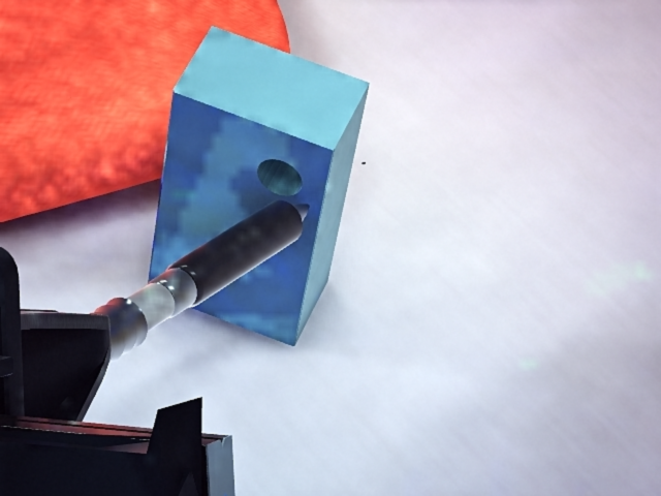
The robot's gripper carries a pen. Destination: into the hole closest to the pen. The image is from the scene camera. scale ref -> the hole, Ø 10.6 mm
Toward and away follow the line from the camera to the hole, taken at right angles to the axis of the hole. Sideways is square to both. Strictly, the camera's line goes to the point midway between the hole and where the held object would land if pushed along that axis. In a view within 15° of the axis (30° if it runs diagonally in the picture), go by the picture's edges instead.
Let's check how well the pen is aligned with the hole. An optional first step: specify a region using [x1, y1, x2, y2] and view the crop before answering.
[210, 100, 460, 350]
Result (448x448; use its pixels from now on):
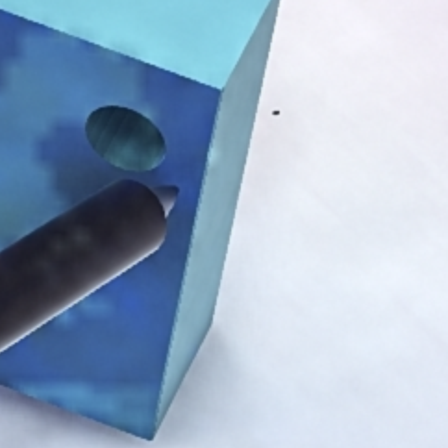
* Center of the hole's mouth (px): [125, 138]
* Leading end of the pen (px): [175, 189]
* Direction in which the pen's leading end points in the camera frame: [0.49, -0.33, 0.80]
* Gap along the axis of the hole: 0.8 mm
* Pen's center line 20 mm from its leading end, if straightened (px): [118, 298]
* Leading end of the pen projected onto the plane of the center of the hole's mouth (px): [177, 185]

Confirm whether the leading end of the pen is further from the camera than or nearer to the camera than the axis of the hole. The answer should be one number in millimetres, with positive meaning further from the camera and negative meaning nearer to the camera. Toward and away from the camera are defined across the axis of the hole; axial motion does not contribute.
3.0

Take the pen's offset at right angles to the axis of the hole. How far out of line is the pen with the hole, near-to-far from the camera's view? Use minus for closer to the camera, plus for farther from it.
+3.0 mm

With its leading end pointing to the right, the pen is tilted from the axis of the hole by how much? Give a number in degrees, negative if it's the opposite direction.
17

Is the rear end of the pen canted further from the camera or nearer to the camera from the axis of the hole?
Nearer

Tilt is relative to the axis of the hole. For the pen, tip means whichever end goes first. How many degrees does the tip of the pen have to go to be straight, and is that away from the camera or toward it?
15°, toward the camera

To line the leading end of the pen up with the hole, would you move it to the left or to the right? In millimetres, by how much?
8.5 mm left

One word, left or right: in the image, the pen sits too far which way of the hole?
right
